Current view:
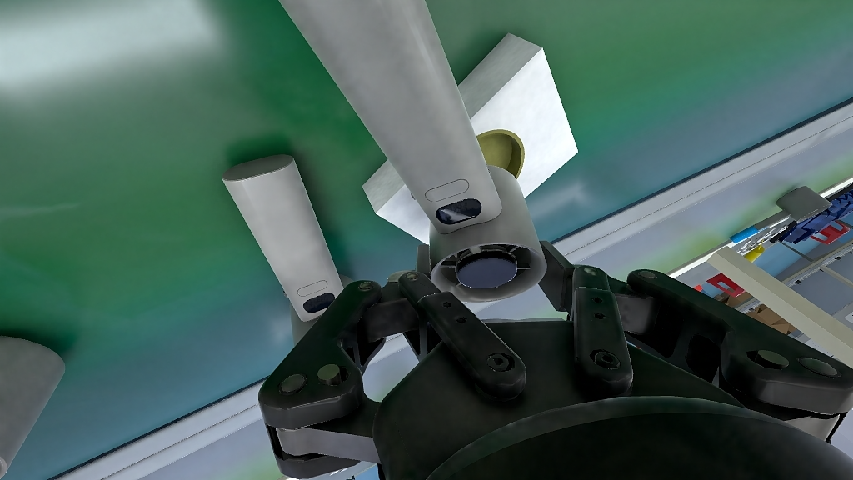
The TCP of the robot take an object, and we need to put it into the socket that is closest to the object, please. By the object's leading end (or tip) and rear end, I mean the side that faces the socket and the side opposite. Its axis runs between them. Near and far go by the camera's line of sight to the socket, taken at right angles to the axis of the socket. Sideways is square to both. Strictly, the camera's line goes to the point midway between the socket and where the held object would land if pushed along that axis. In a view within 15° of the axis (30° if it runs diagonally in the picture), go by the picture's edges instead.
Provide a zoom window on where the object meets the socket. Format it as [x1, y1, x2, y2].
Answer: [360, 80, 610, 330]
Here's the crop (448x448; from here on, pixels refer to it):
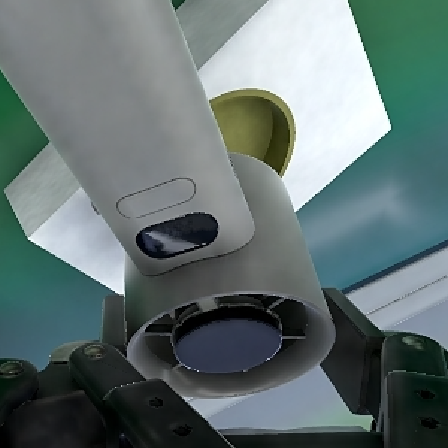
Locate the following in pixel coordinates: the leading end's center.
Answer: (204, 215)
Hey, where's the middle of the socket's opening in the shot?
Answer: (220, 172)
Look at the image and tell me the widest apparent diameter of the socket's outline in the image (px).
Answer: 168 px
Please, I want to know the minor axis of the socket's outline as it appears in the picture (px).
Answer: 107 px
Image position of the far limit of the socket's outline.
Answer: (251, 209)
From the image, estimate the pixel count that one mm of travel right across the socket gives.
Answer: 2.9
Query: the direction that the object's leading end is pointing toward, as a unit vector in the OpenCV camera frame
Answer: [-0.03, -0.79, 0.61]
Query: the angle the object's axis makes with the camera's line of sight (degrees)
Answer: 46.3°
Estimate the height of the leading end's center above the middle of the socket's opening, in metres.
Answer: 0.0148 m
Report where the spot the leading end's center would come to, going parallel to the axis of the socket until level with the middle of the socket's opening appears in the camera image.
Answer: (183, 190)
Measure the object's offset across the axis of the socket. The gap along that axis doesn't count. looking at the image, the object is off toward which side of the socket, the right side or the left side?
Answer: the left side
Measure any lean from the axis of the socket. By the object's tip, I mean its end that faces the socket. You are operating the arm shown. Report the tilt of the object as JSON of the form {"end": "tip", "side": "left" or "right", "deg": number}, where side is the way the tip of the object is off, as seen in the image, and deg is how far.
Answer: {"end": "tip", "side": "right", "deg": 20.8}
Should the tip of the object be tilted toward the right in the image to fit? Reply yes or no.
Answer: no
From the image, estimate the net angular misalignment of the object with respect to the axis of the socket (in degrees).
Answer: 22.9°
